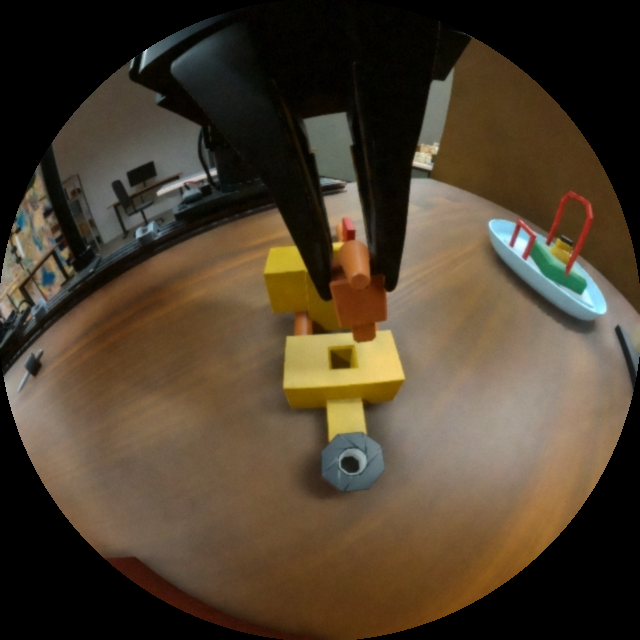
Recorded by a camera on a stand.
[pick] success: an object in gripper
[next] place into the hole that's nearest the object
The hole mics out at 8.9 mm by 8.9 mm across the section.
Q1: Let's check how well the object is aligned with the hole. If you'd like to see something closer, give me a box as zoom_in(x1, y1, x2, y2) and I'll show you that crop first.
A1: zoom_in(290, 250, 430, 390)
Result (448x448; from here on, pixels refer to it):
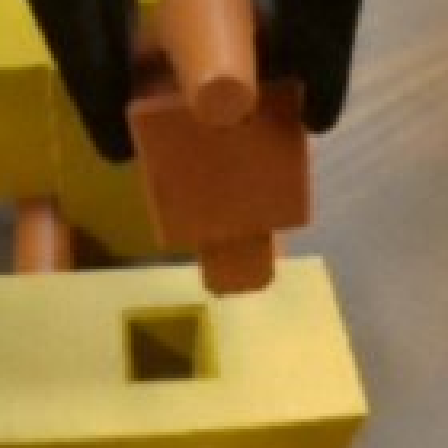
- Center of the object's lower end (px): [237, 277]
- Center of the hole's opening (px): [168, 342]
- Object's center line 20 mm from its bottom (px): [219, 138]
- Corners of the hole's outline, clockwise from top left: [124, 312], [203, 307], [214, 374], [130, 380]
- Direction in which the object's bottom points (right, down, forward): [0.22, 0.72, 0.66]
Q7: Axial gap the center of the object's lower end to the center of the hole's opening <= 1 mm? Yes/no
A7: No
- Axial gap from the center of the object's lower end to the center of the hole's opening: 0.0064 m
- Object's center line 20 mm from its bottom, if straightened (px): [259, 143]
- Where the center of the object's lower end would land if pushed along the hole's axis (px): [231, 310]
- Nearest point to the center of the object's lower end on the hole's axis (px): [170, 310]
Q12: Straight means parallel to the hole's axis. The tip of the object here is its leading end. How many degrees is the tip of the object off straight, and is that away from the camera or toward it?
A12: 2°, toward the camera
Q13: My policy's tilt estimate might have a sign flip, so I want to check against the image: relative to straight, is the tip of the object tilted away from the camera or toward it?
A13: The tip is tilted toward the camera.
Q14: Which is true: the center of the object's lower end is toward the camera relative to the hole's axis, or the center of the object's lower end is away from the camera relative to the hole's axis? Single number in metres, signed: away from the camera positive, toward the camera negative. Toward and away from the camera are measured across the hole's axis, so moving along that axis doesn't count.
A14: 0.0060
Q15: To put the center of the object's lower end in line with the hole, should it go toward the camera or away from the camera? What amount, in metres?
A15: Toward, 0.0060 m
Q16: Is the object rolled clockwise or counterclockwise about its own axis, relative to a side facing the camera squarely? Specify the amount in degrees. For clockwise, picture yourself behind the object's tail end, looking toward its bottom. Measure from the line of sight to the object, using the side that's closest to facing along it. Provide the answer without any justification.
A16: Counterclockwise, 1°
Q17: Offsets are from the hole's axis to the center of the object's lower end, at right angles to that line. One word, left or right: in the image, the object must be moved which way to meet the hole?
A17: left
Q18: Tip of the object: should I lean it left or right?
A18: Left.
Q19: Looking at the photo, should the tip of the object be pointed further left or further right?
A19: It should be pointed further left.
